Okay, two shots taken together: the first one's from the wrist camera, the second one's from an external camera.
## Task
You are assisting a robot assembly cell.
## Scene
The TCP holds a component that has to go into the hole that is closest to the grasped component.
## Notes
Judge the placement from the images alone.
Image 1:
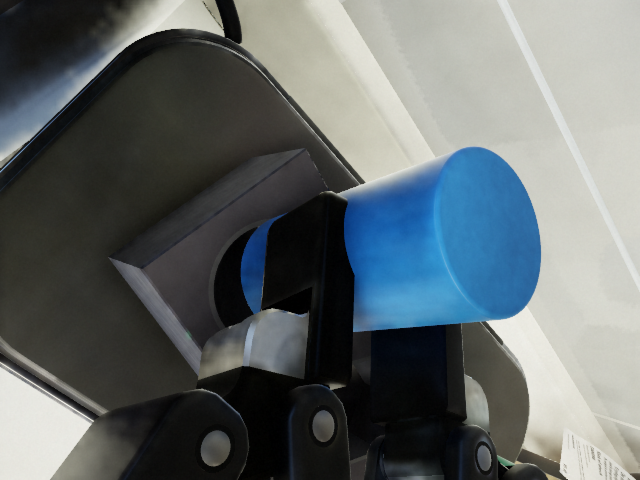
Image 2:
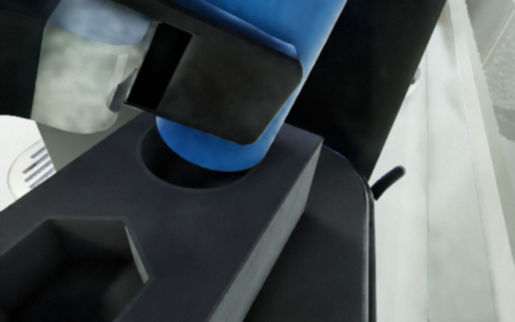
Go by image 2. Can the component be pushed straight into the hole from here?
No. Swing the component's tail end 14.2° left and 2.8° to the far side, pivoting on its leading end. Shift the component 3.8 mm left and 0.7 mm to the far side. Then slide it straight in.
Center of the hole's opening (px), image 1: (273, 285)
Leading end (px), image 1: (292, 275)
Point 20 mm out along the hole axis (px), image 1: (312, 295)
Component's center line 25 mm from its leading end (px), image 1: (358, 262)
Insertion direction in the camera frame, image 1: [-0.53, -0.05, 0.85]
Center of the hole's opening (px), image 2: (200, 146)
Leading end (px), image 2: (214, 130)
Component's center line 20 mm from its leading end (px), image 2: (235, 68)
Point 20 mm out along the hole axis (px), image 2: (198, 85)
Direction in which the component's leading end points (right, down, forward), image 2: [-0.33, 0.68, 0.65]
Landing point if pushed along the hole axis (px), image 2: (213, 147)
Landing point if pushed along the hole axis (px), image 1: (280, 272)
